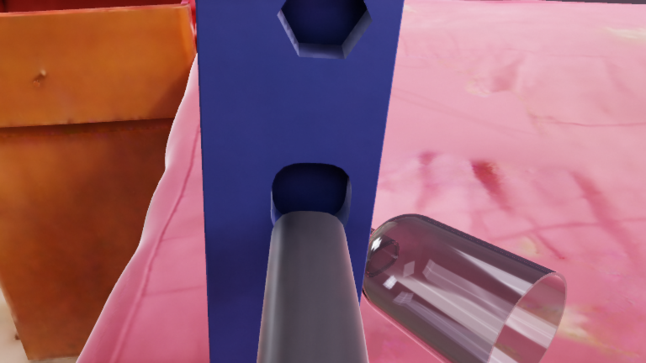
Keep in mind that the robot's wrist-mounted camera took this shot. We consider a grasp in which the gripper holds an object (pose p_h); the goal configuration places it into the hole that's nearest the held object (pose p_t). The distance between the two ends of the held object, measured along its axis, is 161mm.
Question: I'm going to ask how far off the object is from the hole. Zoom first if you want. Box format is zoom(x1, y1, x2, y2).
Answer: zoom(160, 53, 470, 363)
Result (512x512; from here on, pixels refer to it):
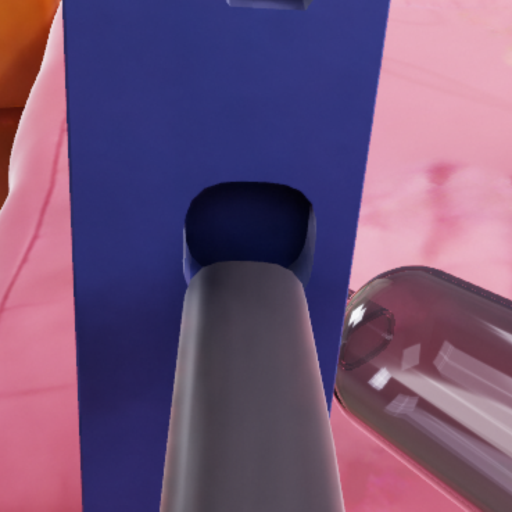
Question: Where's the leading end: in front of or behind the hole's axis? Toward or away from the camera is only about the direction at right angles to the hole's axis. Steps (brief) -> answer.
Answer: Leading end at (243, 327), hole at (249, 248)
Gap along the axis ≈ 12.1 mm
Pushed straight in, it lands at (242, 286)
Its miss has a component of 37.2 px away from the viewer
Scale that way ≈ 4.58 px/mm
Offset = 37.2 / 4.58 = 8.1 mm
Answer: behind
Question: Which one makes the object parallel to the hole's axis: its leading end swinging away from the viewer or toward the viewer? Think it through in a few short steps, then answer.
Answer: If it were straight, the object would be seen about 38° from end-on
It's seen about 24° from end-on
Its tail end leans 38 - 24 = 14° toward the viewer, so its leading end points away from the viewer
Answer: toward
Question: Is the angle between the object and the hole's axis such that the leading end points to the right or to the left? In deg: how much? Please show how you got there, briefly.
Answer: Leading end at (243, 327)
30 mm back along its center line: (247, 415)
If it were straight, that would be at (249, 457)
The difference has a component of 0.0 px to the left
At about 7.04 px/mm, that's 0.0 / 7.04 = 0.0 mm
Its tail end leans asin(0.0 / 30) = 0° that way
Answer: 0°
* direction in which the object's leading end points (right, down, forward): [-0.04, -0.30, 0.95]
